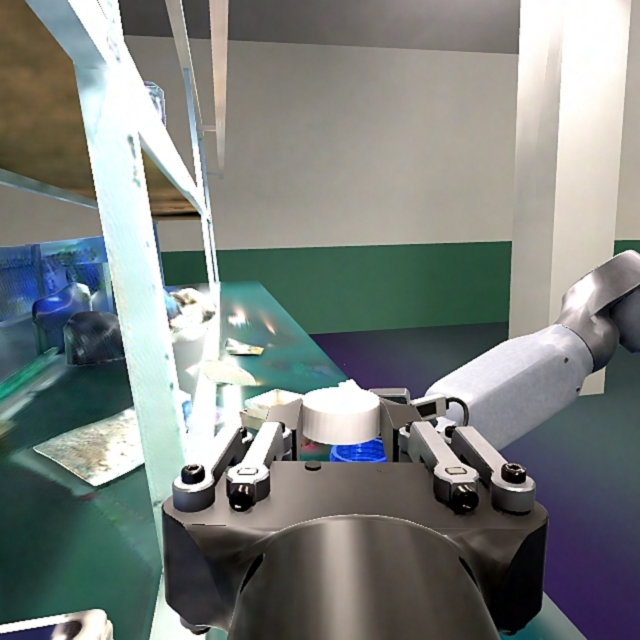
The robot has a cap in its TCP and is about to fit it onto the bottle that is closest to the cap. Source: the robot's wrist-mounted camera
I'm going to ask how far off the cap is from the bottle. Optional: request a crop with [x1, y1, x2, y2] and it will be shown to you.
[270, 370, 450, 550]
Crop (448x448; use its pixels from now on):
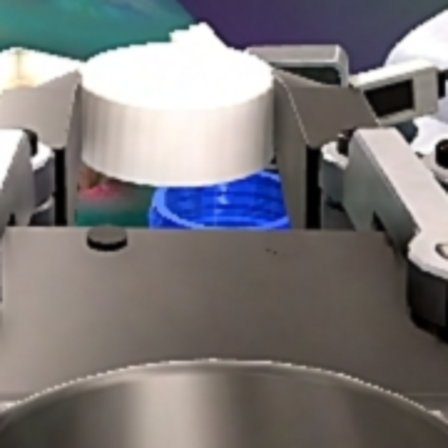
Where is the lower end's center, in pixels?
(176, 148)
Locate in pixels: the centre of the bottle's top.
(229, 197)
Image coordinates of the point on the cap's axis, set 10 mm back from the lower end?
(176, 96)
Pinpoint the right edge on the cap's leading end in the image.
(275, 150)
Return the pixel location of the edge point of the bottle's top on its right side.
(307, 197)
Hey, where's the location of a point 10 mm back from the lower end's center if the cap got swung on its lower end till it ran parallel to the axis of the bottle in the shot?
(175, 96)
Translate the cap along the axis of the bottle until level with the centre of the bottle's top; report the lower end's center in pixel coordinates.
(177, 218)
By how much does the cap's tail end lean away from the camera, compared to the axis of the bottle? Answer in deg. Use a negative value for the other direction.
1
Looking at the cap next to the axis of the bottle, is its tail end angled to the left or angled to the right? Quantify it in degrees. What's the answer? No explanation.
Right, 1°
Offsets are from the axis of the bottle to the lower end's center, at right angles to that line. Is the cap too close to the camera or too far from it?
Too close
